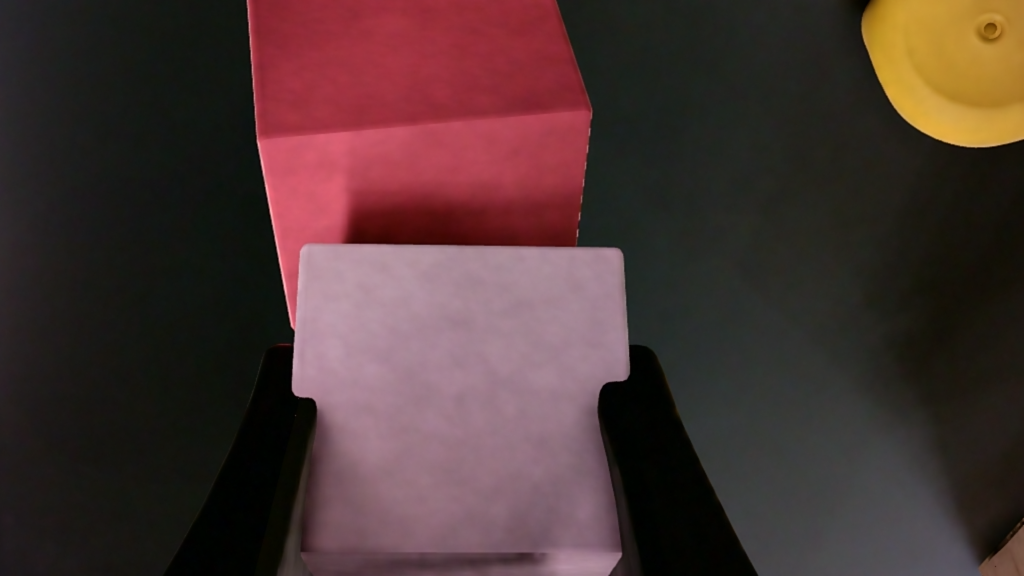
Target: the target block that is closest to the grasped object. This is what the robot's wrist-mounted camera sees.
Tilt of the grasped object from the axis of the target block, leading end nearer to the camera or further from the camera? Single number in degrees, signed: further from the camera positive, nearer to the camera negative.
-13
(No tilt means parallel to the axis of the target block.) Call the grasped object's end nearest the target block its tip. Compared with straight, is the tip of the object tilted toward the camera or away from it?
The tip is tilted 13° toward the camera.
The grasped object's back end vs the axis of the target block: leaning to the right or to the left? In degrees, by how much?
Left, 10 deg
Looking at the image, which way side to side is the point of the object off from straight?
Right
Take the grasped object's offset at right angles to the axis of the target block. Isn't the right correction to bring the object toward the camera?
Yes
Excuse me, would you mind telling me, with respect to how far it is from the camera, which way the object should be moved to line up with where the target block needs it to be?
Nearer the camera
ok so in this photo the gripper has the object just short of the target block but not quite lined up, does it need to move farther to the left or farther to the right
farther to the left
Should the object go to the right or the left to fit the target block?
It should go to the left.
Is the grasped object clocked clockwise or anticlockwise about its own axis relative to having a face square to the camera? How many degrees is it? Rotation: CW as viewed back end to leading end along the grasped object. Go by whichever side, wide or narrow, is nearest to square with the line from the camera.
Clockwise, 1 deg
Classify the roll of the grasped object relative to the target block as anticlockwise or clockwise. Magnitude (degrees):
0 deg
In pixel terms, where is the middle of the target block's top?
[432, 231]
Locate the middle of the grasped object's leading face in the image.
[459, 306]
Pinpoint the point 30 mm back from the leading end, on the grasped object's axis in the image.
[458, 555]
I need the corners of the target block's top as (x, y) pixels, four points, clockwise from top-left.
[254, 139], [597, 106], [572, 303], [291, 336]
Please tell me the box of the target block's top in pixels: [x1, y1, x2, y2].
[254, 106, 597, 336]
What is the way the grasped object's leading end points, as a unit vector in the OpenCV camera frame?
[-0.02, -0.91, 0.41]
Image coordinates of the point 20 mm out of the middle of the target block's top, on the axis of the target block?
[456, 369]
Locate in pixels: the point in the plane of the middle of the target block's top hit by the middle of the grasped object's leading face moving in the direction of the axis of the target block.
[451, 266]
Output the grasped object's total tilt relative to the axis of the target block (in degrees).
16 deg
